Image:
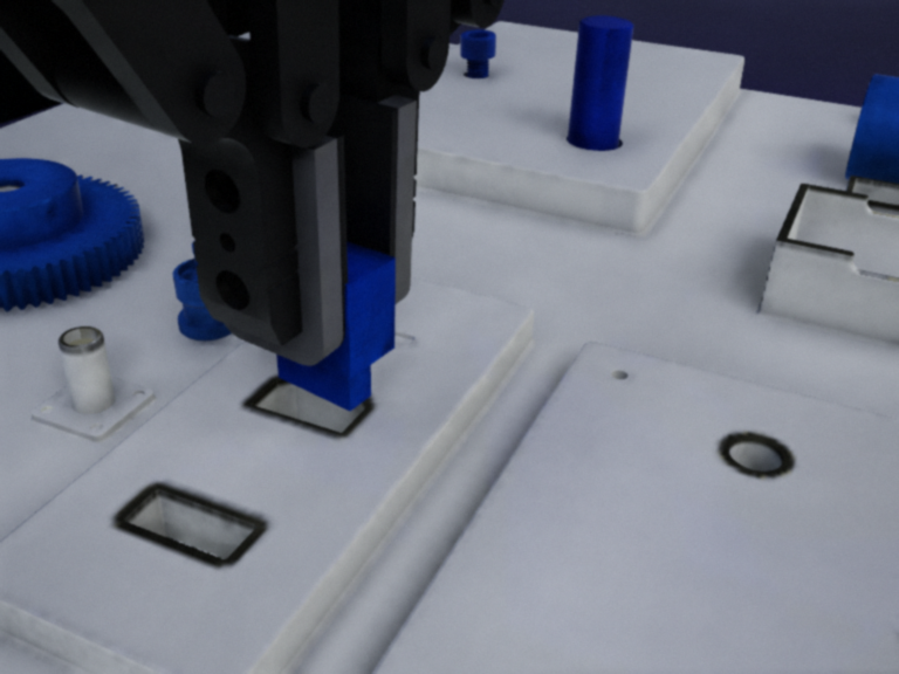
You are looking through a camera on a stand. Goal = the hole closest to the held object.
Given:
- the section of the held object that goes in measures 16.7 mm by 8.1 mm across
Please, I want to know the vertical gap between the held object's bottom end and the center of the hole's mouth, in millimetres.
11.3 mm
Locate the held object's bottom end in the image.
(328, 384)
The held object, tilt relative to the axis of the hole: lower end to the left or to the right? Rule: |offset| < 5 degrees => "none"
none
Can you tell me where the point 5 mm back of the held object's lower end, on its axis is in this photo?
(327, 360)
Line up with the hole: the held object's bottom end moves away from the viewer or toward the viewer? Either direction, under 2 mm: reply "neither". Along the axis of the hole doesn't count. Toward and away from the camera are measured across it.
Away
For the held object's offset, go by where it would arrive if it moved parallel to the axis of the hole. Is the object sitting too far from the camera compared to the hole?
No
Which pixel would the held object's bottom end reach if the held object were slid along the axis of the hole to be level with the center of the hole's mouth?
(330, 434)
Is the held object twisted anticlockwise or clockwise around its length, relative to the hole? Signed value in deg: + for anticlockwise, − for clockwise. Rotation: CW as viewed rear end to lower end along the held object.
-10
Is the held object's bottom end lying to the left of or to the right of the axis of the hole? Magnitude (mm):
Right, 3.1 mm
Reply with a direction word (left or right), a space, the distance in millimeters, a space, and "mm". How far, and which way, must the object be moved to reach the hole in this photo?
left 3.1 mm
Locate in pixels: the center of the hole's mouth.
(311, 401)
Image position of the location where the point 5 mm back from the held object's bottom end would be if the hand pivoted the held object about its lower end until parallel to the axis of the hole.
(326, 360)
